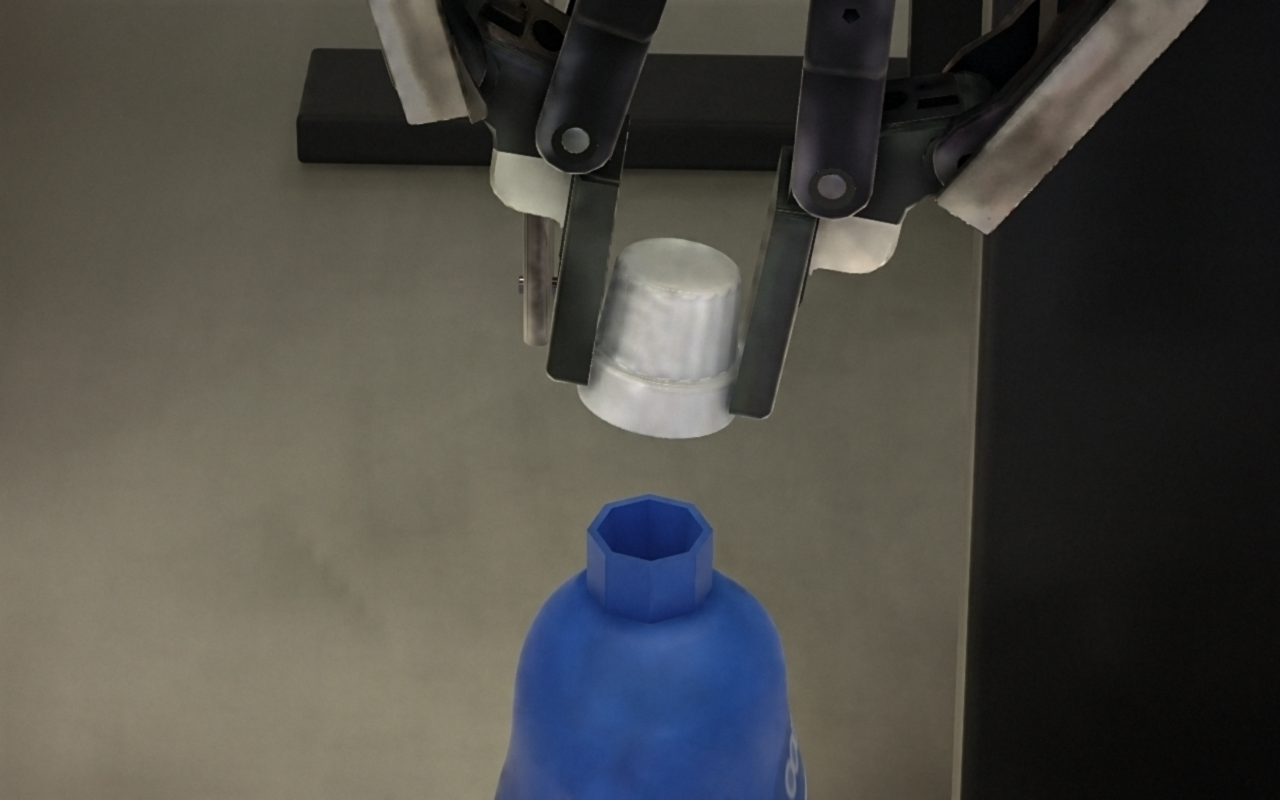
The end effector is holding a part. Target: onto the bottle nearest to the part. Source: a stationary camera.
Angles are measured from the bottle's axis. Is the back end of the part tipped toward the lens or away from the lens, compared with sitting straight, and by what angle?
Away from the lens, 4.4°

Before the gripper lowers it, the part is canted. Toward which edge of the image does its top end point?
Right

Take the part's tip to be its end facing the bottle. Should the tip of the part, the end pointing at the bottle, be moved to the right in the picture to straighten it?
Yes

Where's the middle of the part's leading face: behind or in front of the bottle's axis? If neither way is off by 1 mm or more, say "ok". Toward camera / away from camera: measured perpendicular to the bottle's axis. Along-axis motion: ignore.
in front

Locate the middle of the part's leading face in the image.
[656, 400]

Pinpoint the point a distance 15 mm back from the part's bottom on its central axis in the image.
[672, 314]

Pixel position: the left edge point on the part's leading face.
[576, 389]

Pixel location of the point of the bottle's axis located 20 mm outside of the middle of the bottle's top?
[649, 422]

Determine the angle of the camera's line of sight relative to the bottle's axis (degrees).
55.2

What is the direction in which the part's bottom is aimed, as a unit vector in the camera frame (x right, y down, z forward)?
[-0.15, 0.87, 0.48]

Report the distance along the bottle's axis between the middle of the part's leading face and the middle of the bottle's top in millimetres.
25 mm

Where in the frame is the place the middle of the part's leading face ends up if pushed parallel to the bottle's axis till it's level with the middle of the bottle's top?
[656, 535]
